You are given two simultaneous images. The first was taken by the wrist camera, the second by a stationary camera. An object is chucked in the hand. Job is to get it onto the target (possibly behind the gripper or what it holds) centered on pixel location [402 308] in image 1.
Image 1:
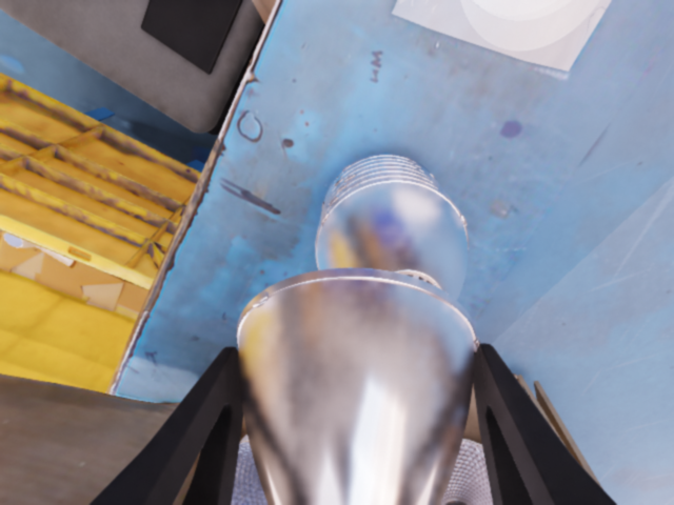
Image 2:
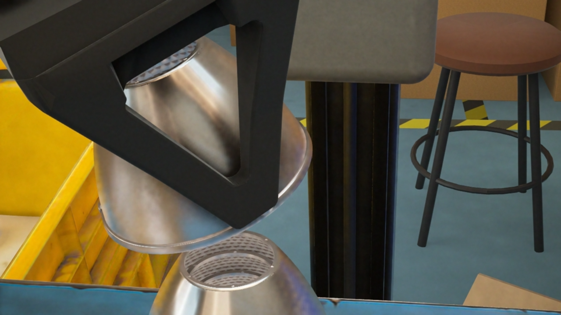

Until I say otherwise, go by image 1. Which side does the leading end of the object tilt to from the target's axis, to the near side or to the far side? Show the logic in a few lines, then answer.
If it were straight, the object would be seen about 42° from end-on
It's seen about 59° from end-on
Its tail end leans 59 - 42 = 17° to the far side, so its leading end points to the near side
Answer: Near side

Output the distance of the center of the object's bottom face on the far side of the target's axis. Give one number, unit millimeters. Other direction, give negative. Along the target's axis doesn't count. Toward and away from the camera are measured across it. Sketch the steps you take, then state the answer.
Image 1: leading end at (354, 347), target at (402, 308)
Image 2: leading end at (206, 176), target at (229, 257)
Let g be the gap along the axis, d the offset away from image 1's camera, and s the offset to the right in image 1
s ≈ -17.0 mm
In image 1 it looks 9.1 mm out along the axis: 0.6 g + 0.79 d + 0.09 s = 9.1
In image 2 it looks 26.5 mm out along the axis: 0.81 g - 0.24 d - 0.53 s = 26.5
Solving: g = 20.9 mm, d = -2.4 mm
Answer: -2.4

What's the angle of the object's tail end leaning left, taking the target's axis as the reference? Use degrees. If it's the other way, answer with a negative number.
3

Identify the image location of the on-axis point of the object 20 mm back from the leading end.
(352, 414)

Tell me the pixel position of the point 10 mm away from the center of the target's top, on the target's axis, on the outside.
(406, 326)

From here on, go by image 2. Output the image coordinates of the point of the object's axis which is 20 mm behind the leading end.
(183, 126)

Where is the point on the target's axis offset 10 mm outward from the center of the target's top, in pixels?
(226, 231)

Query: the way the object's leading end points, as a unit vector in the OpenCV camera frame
[0.31, 0.79, 0.54]

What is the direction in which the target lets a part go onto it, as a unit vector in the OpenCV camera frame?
[0.04, 0.88, 0.47]

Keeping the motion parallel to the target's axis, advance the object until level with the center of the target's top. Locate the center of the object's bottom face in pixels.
(212, 230)

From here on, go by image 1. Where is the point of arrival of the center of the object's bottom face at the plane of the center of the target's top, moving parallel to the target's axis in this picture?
(354, 307)
